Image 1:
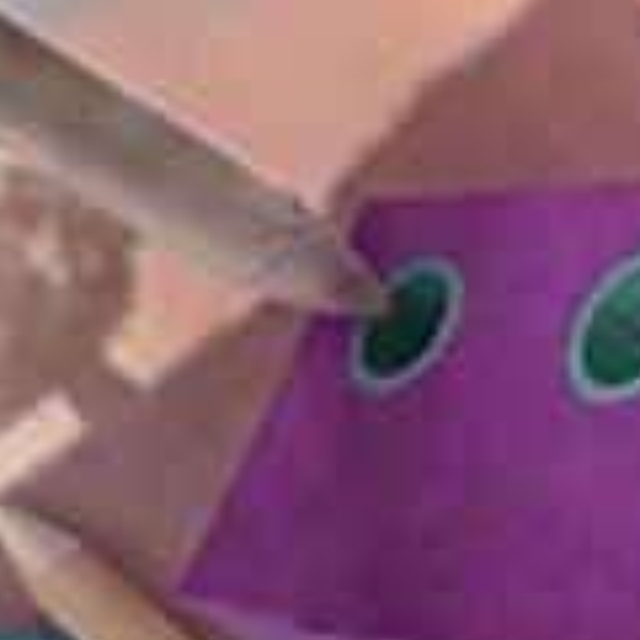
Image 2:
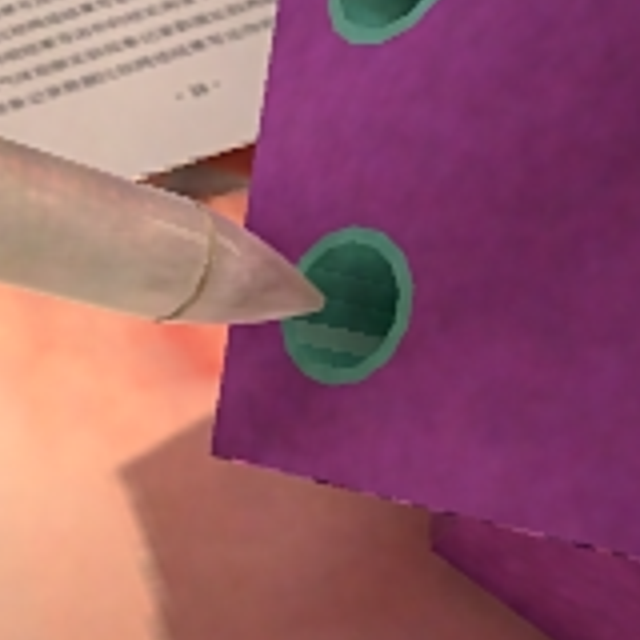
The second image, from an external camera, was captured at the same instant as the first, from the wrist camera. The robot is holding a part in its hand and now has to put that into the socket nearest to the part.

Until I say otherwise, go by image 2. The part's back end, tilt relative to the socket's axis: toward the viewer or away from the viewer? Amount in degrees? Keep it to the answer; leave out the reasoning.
Toward, 4°
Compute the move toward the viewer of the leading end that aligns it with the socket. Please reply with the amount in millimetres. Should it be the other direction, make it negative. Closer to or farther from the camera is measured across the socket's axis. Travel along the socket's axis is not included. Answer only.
0.1
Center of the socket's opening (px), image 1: (405, 323)
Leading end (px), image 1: (386, 310)
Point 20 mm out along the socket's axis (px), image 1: (263, 226)
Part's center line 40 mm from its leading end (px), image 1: (79, 129)
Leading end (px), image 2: (318, 302)
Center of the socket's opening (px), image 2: (341, 305)
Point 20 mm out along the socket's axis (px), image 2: (160, 264)
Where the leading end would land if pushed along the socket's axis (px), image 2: (340, 307)
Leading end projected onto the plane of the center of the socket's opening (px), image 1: (404, 322)
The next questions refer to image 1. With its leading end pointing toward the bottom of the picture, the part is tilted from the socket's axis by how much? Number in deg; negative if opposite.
-3
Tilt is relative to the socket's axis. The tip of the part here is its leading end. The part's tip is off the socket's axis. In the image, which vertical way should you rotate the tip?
Down
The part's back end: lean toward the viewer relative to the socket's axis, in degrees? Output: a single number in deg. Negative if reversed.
3
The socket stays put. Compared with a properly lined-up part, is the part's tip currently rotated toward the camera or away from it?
The tip is rotated 3° away from the camera.
